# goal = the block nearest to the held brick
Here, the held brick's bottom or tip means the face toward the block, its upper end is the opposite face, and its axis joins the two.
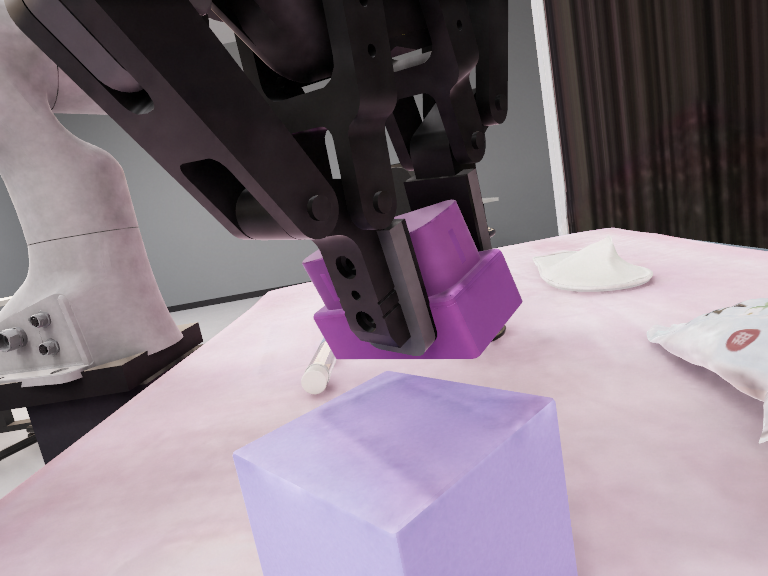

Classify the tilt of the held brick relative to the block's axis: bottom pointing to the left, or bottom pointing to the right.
Right
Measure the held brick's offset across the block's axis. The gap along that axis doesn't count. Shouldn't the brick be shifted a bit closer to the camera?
Yes
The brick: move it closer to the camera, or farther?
Closer
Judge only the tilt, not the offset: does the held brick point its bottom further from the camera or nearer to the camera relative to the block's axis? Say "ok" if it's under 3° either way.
Further
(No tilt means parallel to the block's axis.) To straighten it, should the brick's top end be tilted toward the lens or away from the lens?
Away from the lens, 7 degrees.
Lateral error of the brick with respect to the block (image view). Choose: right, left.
Right
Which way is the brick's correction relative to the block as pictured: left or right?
Left
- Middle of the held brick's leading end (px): [421, 332]
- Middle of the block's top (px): [390, 424]
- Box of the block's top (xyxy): [229, 368, 556, 538]
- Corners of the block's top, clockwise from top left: [229, 451], [386, 368], [556, 396], [398, 538]
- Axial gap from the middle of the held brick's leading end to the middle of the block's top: 20 mm
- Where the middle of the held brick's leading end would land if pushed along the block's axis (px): [431, 388]
